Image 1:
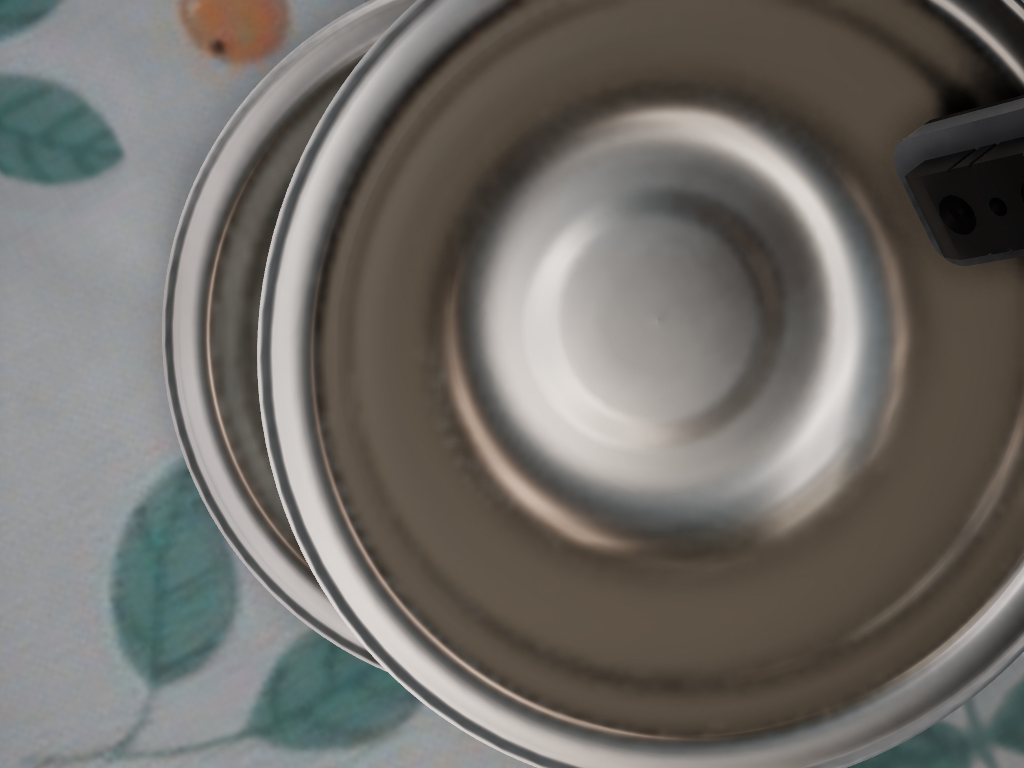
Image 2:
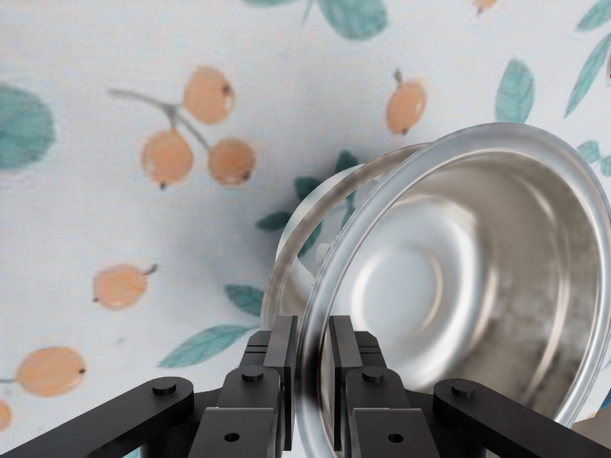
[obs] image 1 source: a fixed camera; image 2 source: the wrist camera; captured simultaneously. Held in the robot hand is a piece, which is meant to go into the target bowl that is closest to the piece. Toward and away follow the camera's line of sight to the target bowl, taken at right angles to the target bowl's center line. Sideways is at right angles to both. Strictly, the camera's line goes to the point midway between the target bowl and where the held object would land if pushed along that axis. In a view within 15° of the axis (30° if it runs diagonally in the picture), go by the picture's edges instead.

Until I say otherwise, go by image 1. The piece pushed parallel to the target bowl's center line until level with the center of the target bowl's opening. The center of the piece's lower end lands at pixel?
x=649, y=330
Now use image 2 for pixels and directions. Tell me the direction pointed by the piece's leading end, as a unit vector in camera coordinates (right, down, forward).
[-0.45, -0.19, 0.87]
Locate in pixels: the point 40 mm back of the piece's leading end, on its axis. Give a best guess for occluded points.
x=474, y=333
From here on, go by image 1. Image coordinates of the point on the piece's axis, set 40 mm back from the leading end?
x=713, y=351
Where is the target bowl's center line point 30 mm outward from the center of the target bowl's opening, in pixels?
x=532, y=305
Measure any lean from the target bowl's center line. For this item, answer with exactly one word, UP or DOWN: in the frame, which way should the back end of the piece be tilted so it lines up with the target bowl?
UP
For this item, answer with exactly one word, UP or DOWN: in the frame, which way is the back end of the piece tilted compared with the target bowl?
DOWN
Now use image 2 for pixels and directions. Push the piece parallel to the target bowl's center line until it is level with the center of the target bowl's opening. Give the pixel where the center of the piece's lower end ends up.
x=371, y=269
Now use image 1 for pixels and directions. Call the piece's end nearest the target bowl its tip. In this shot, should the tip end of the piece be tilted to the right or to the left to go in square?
It should be tilted to the right.
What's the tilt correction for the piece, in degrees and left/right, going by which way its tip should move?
9° right
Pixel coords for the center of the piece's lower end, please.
x=655, y=318
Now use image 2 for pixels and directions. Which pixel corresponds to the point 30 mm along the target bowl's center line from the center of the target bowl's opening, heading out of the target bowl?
x=443, y=326
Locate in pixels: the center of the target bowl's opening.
x=399, y=285
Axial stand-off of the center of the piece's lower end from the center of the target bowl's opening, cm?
1.91 cm
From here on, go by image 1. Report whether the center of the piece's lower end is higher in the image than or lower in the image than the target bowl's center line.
Lower
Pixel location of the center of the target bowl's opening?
x=533, y=325
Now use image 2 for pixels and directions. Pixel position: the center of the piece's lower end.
x=398, y=295
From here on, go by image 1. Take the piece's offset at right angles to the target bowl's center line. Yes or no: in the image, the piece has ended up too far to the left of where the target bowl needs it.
No
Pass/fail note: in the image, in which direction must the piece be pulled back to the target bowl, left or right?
Left
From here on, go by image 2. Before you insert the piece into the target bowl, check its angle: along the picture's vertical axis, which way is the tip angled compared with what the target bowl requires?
Down
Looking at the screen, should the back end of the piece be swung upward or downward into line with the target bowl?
downward
